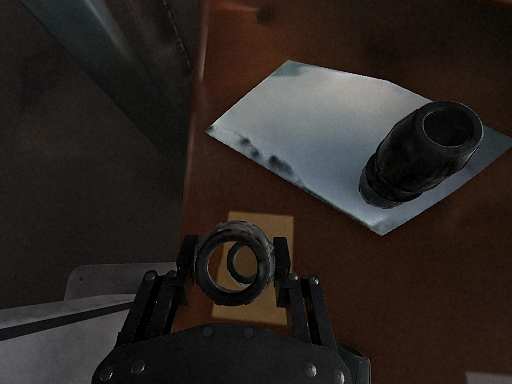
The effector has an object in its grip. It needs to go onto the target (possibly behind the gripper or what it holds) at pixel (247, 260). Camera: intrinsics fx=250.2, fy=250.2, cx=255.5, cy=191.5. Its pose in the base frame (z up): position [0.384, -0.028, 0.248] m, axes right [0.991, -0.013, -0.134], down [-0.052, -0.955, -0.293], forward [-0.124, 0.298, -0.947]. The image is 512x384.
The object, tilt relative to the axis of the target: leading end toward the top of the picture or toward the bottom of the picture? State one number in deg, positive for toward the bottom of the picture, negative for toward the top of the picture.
-8
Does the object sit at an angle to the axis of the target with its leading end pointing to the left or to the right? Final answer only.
left
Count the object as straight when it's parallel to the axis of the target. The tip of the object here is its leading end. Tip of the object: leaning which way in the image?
Left
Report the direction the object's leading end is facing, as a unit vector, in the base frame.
[-0.16, 0.14, -0.98]
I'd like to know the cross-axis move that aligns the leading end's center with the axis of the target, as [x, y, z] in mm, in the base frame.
[0.0, -0.8, 0.0]
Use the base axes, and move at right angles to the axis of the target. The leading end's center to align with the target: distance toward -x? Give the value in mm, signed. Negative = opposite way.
0.0
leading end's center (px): (237,257)
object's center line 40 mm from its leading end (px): (233,265)
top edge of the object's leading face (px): (237,220)
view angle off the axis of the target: 10°
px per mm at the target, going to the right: 1.3
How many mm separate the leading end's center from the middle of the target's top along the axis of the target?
Unclear when looking along the axis: probably 29 to 50 mm. A look from the side would settle it.
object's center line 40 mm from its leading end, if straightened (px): (220,253)
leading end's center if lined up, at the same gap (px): (236,258)
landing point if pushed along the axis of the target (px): (247,259)
